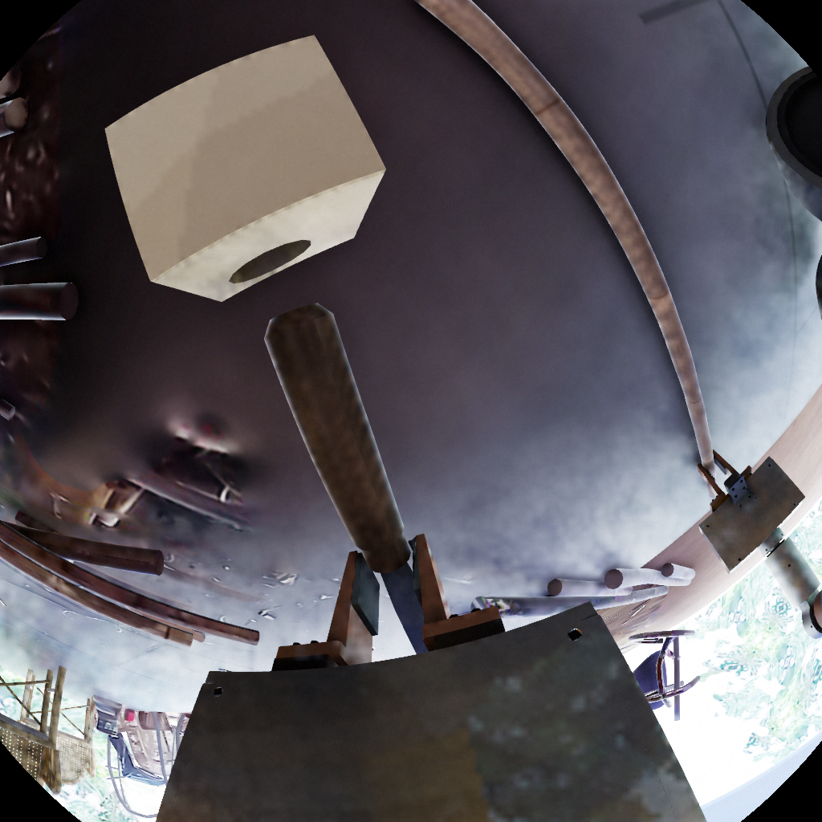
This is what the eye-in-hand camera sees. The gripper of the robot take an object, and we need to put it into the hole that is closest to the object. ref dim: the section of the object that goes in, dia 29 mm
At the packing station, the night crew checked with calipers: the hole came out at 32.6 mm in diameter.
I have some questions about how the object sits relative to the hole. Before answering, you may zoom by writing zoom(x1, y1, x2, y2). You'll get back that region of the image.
zoom(110, 170, 560, 620)
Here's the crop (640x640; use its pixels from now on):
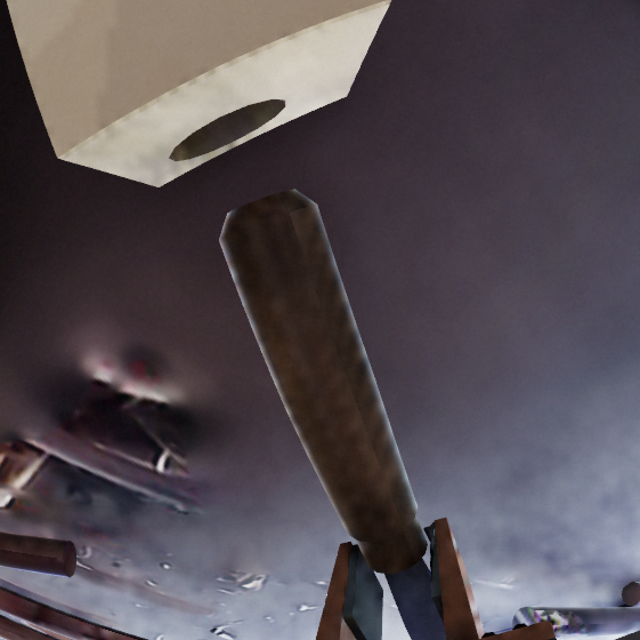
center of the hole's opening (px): (228, 130)
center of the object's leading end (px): (261, 201)
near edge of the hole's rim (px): (221, 116)
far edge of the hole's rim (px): (233, 142)
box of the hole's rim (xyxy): [169, 99, 285, 161]
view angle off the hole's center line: 77 deg
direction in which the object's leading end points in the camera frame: [-0.29, -0.91, -0.28]

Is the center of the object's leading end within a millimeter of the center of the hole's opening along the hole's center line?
no
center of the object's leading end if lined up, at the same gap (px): (259, 198)
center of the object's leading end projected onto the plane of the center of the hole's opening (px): (232, 139)
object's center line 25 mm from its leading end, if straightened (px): (300, 282)

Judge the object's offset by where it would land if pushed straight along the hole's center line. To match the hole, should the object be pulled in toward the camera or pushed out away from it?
Pulled in

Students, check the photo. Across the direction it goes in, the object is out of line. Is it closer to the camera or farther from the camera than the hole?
Farther

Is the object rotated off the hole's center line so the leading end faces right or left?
right

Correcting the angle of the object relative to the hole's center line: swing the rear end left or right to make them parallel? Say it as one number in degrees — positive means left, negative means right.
-7
